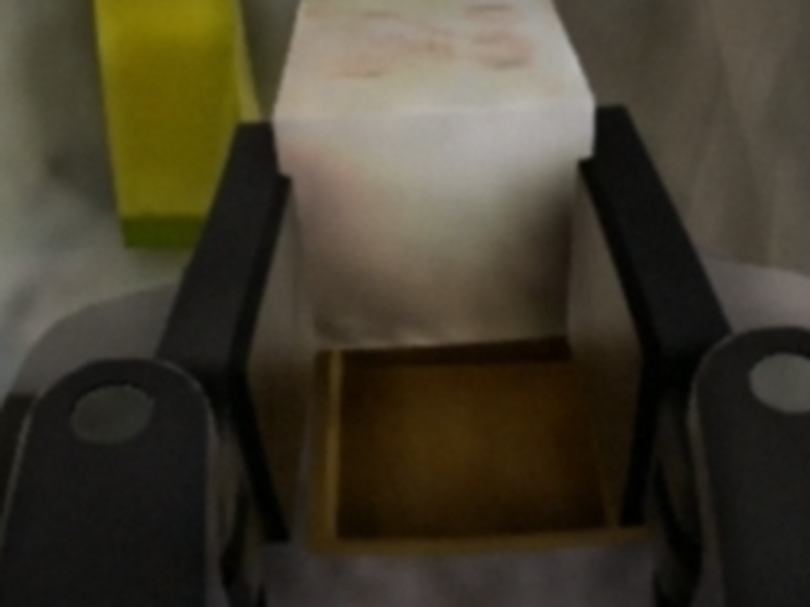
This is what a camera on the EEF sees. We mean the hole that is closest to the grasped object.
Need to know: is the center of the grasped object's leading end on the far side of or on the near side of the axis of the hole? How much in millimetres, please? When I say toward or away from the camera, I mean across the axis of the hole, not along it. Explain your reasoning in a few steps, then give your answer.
Leading end at [438, 263], hole at [476, 405]
Gap along the axis ≈ 11.9 mm
Pushed straight in, it lands at [436, 323]
Its miss has a component of 79.6 px to the far side
Scale that way ≈ 6.7 px/mm
Offset = 79.6 / 6.7 = 11.9 mm
Answer: 11.9 mm to the far side

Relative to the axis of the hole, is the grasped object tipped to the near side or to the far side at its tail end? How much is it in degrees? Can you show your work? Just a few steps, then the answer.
If it were straight, the grasped object would be seen about 40° from end-on
It's seen about 51° from end-on
Its tail end leans 51 - 40 = 11° to the far side, so its leading end points to the near side
Answer: 11° to the far side

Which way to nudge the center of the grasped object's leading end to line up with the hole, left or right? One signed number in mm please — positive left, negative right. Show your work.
Leading end at [438, 263], hole at [476, 405]
Gap along the axis ≈ 11.9 mm
Pushed straight in, it lands at [436, 323]
Its miss has a component of 46.4 px left
Scale that way ≈ 8.29 px/mm
Offset = 46.4 / 8.29 = 5.6 mm
Answer: -5.6

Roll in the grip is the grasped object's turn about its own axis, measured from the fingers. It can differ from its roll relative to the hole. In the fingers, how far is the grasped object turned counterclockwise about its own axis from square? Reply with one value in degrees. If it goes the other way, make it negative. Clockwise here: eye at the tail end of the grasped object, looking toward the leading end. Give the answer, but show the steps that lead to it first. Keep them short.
Across its leading end, its midline runs from [316, 268] to [560, 254]
Square in the fingers, that would run from [316, 267] to [560, 254]
So it's rolled about 0°
Answer: 0
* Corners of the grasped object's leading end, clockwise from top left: [323, 199], [542, 187], [581, 336], [307, 353]
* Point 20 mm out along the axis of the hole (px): [487, 304]
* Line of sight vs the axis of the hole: 31°
